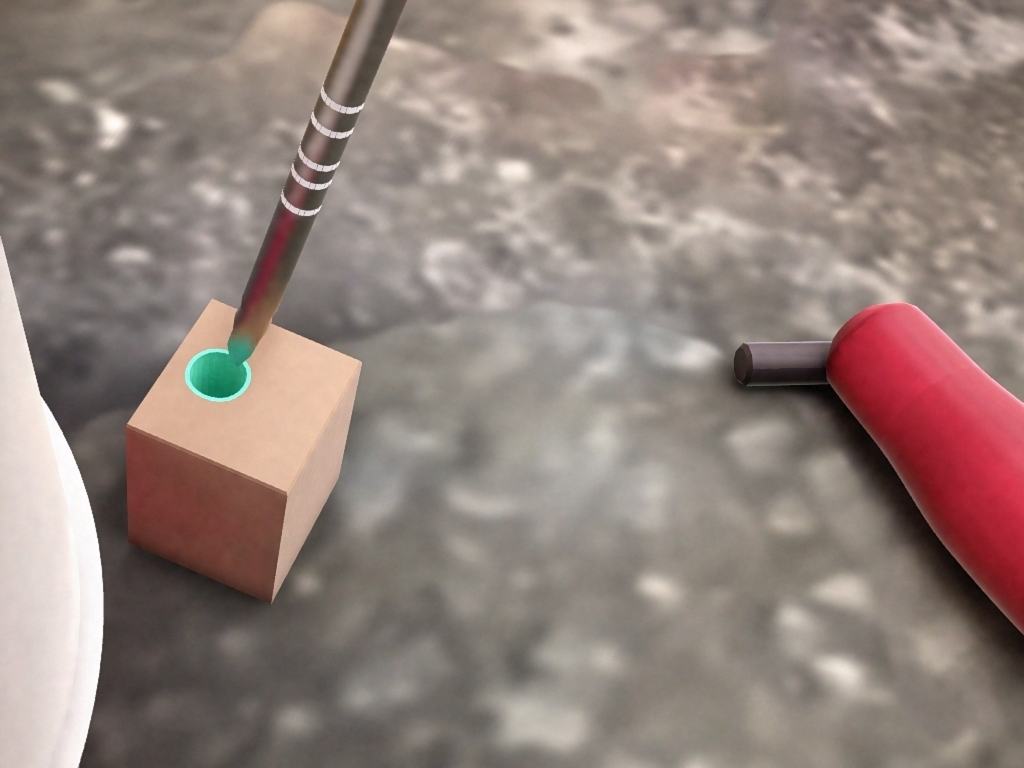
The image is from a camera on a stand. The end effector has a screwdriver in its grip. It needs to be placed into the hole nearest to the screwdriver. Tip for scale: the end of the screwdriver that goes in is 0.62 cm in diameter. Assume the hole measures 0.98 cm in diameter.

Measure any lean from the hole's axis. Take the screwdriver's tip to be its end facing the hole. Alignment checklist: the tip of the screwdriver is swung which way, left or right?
left
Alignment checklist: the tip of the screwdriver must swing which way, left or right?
right
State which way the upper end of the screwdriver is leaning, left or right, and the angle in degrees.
Right, 10.2 degrees
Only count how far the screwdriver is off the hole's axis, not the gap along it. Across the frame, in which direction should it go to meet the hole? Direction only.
left
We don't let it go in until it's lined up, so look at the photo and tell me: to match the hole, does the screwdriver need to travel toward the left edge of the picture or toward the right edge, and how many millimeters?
Toward the left edge, 2.8 mm
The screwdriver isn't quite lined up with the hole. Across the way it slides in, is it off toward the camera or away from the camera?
away
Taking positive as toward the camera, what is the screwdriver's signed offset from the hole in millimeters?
-2.1 mm
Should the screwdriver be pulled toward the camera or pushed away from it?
pulled
